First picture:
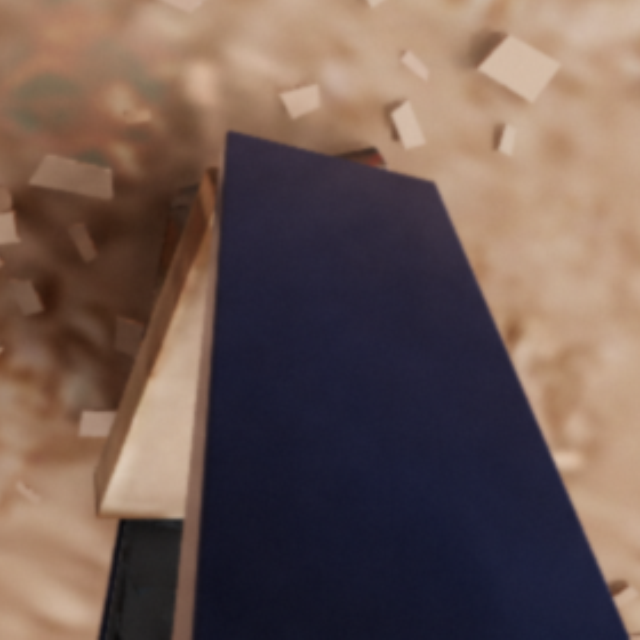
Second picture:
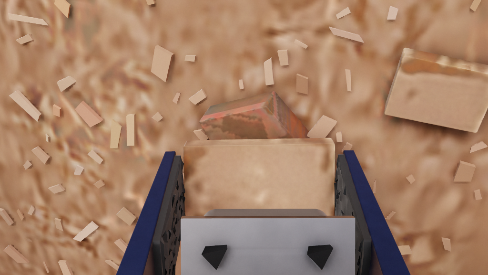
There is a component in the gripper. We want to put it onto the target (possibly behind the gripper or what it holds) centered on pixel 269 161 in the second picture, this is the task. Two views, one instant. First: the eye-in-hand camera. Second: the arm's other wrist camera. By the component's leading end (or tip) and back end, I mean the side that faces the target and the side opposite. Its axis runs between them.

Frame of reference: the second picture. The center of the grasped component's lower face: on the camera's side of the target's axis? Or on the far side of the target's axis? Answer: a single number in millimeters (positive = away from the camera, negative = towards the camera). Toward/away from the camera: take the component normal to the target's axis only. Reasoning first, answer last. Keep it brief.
The second picture: leading end at (258, 182), target at (269, 161)
The first picture: leading end at (244, 343), target at (248, 312)
Let g be the gap along the axis, d the offset away from the second picture's camera, and s the offset to the right in the second picture
s ≈ -0.5 mm
In the second picture it looks 8.8 mm out along the axis: 0.57 g + 0.82 d = 8.8
In the first picture it looks 4.3 mm out along the axis: 0.35 g - 0.51 d + 0.78 s = 4.3
Solving: g = 14.4 mm, d = 0.7 mm
Answer: 0.7

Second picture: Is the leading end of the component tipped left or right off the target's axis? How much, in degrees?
8° left

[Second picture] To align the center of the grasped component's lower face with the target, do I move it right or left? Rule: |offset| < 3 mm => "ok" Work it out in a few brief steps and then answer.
Leading end at (258, 182), target at (269, 161)
Gap along the axis ≈ 14.3 mm
Pushed straight on, it lands at (267, 162)
Its miss has a component of 1.2 px left
Scale that way ≈ 2.53 px/mm
Offset = 1.2 / 2.53 = 0.5 mm
Answer: ok

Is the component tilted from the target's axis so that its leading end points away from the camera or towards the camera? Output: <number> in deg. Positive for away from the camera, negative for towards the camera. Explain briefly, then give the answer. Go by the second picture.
Leading end at (258, 182)
10 mm back along its center line: (259, 191)
If it were straight, that would be at (252, 198)
The difference has a component of 7.3 px towards the camera
At about 2.2 px/mm, that's 7.3 / 2.2 = 3.3 mm
Its back end leans asin(3.3 / 10) = 19° that way, so its leading end points away from the camera
Answer: 19

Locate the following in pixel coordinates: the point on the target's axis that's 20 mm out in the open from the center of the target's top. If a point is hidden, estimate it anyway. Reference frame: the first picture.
(246, 364)

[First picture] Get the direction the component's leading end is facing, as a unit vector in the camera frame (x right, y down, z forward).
[-0.22, -0.52, 0.82]

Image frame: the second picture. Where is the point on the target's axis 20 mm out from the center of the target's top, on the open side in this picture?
(257, 190)

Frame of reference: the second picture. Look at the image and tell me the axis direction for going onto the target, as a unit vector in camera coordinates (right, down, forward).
[0.27, -0.49, 0.83]

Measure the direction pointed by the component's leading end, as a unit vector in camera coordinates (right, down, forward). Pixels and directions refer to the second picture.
[0.01, -0.25, 0.97]

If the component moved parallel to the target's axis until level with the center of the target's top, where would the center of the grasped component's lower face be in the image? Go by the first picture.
(245, 307)

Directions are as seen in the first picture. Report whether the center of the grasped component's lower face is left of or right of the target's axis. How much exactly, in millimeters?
0.4 mm left

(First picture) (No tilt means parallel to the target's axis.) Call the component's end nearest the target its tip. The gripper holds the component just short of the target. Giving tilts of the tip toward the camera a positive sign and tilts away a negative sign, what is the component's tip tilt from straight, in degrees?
+18°
